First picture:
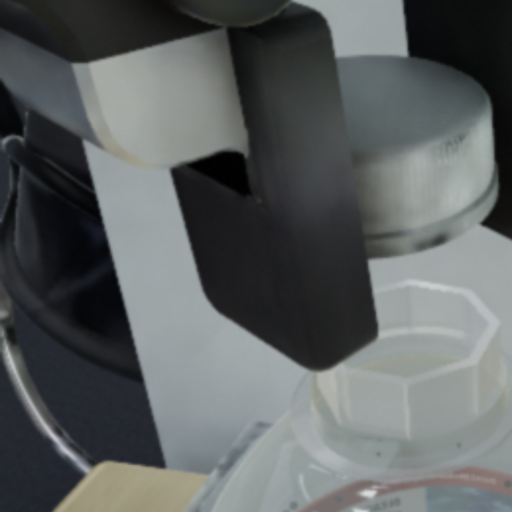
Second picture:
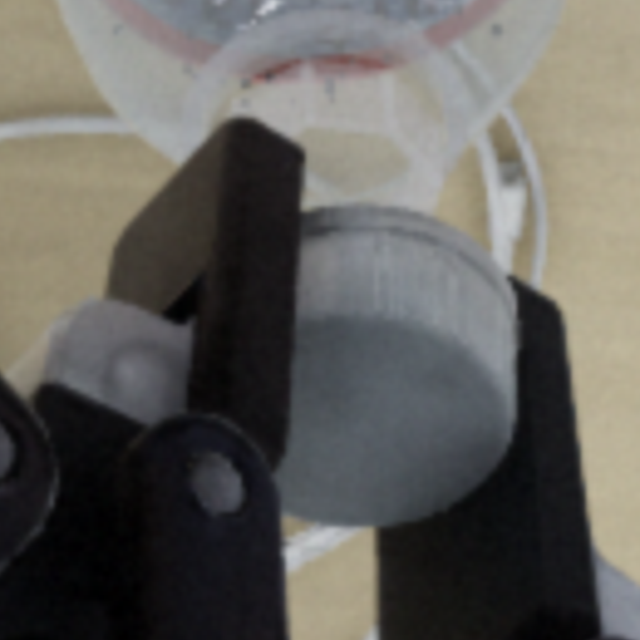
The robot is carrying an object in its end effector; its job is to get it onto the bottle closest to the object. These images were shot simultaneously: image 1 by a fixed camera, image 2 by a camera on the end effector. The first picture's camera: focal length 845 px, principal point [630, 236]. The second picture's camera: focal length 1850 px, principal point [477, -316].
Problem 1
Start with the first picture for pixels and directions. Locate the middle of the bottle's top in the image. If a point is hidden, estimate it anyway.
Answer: [408, 327]
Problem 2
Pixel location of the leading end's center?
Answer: [377, 191]
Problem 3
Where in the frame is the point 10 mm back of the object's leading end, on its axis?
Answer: [369, 115]
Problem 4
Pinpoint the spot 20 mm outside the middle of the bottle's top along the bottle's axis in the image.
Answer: [400, 187]
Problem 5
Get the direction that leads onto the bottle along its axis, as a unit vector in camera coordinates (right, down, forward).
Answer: [-0.08, 0.87, 0.48]
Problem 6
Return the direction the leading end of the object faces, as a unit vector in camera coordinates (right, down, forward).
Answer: [-0.07, 0.83, 0.56]
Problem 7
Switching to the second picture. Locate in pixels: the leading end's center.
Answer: [361, 318]
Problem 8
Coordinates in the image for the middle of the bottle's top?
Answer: [329, 202]
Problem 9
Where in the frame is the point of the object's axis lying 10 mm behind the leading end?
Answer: [357, 407]
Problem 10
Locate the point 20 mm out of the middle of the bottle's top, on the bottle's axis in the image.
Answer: [338, 360]
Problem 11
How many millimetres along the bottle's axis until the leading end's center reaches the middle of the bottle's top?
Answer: 18 mm
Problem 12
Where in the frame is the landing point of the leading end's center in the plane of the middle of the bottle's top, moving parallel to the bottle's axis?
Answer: [351, 177]
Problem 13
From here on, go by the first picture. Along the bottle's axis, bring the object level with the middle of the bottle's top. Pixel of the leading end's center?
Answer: [386, 317]
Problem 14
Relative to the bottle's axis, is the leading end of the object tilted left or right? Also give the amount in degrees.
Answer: 2 degrees right
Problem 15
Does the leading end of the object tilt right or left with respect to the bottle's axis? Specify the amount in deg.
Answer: 2 degrees right
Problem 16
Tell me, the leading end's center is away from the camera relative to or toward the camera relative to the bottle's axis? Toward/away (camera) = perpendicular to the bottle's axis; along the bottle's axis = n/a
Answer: Away
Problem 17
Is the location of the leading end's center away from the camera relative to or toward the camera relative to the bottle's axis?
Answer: Away
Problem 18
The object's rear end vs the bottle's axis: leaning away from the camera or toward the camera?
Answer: Toward
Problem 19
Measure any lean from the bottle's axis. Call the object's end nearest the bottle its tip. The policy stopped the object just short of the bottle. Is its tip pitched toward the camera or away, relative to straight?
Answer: Its tip is pitched away from the camera.
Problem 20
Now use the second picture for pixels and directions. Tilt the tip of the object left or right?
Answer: Left
